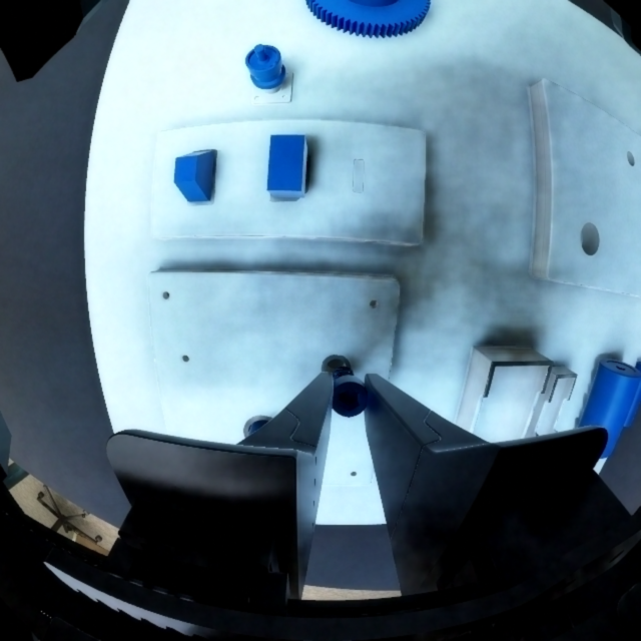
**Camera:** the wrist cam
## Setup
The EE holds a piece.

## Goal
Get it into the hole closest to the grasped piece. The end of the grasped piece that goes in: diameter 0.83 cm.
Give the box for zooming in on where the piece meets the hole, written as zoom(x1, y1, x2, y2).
zoom(280, 330, 390, 440)
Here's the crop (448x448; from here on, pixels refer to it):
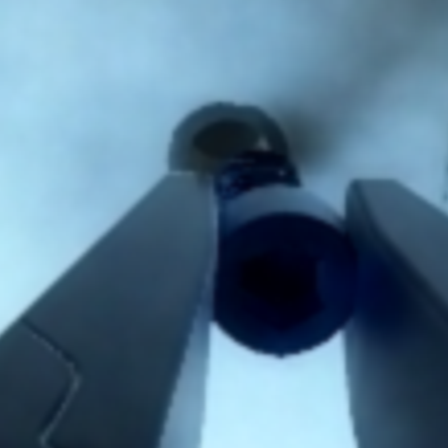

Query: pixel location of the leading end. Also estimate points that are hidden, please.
(258, 186)

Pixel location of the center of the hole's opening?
(228, 158)

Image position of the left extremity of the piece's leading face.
(218, 191)

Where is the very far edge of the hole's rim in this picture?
(233, 195)

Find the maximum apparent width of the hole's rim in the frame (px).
84

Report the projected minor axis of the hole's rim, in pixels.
75

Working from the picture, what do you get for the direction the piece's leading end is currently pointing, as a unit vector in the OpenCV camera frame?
[0.00, -0.12, 0.99]

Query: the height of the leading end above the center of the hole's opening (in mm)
4.5

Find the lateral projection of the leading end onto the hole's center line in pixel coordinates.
(230, 175)

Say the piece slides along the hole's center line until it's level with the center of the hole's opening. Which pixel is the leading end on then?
(256, 168)

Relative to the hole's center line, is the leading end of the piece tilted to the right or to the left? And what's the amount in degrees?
2 degrees left

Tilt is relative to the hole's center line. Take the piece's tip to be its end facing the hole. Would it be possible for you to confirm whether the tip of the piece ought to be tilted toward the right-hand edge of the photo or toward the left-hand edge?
It ought to be tilted toward the right-hand edge.

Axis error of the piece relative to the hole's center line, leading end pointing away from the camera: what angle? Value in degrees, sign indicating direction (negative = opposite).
7

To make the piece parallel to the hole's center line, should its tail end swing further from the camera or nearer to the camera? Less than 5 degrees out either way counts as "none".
further

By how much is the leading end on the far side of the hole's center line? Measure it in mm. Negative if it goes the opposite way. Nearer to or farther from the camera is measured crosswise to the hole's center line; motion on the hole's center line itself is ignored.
1.6

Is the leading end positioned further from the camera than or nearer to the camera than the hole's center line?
further

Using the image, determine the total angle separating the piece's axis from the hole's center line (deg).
8
